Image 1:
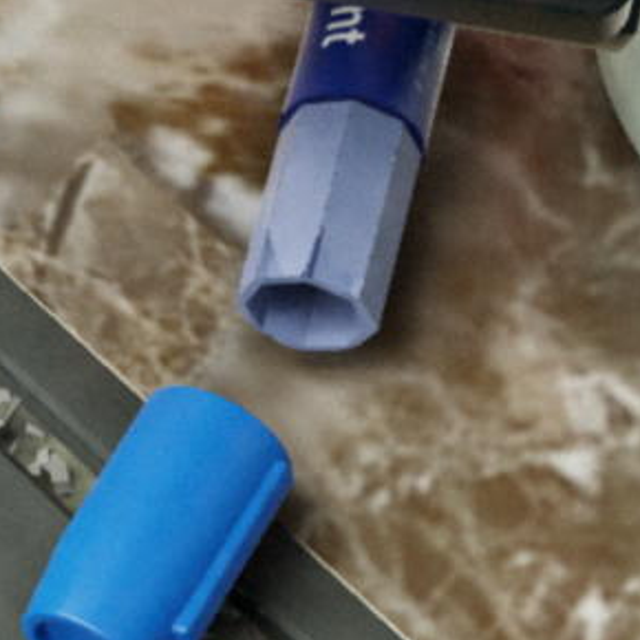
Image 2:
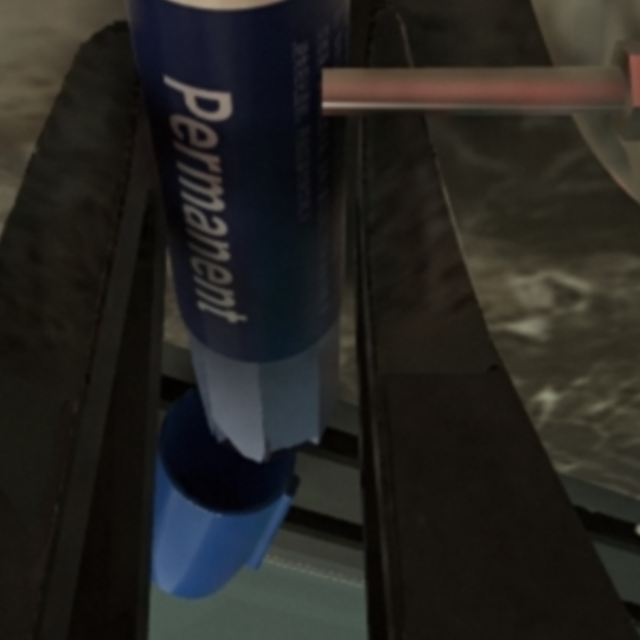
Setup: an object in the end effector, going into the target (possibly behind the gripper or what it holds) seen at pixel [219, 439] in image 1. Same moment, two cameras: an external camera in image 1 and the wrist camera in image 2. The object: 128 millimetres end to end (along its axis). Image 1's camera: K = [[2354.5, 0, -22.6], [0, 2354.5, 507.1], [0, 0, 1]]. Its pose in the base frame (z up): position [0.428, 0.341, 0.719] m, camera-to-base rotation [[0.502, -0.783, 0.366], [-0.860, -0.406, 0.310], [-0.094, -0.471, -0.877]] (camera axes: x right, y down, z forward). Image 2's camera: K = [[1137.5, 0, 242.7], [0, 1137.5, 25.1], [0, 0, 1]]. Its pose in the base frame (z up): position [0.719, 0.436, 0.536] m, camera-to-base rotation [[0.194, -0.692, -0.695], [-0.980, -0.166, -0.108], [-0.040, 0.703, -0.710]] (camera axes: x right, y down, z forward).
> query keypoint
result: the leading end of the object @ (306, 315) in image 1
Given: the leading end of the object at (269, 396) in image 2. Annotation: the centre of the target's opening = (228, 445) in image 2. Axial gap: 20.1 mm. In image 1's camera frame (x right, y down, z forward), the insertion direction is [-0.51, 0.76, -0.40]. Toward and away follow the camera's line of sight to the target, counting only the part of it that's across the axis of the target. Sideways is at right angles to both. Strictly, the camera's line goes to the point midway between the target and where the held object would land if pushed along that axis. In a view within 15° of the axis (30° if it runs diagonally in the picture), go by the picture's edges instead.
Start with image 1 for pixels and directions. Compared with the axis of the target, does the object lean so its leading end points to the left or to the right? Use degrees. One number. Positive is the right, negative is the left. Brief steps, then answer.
Leading end at (306, 315)
30 mm back along its center line: (355, 127)
If it were straight, that would be at (407, 150)
The difference has a component of 56.5 px to the left
At about 7.53 px/mm, that's 56.5 / 7.53 = 7.5 mm
Its rear end leans asin(7.5 / 30) = 14° that way, so its leading end points to the right
So: +14
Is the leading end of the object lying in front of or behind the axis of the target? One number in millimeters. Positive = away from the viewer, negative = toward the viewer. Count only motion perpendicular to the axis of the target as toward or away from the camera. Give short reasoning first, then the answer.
Image 1: leading end at (306, 315), target at (219, 439)
Image 2: leading end at (269, 396), target at (228, 445)
Let g be the gap along the axis, d the offset away from image 1's camera, and s the offset to the right in image 1
s ≈ 1.1 mm
In image 1 it looks 19.2 mm out along the axis: 0.88 g - 0.47 d = 19.2
In image 2 it looks 7.8 mm out along the axis: 0.48 g + 0.74 d + 0.48 s = 7.8
Solving: g = 20.1 mm, d = -3.2 mm
So: -3.2
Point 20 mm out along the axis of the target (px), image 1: (291, 323)
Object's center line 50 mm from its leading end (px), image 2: (252, 170)
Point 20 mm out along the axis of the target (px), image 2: (255, 375)
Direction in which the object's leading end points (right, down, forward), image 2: [0.05, 0.70, 0.72]
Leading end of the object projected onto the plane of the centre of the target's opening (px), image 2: (240, 465)
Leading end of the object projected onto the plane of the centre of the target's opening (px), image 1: (233, 433)
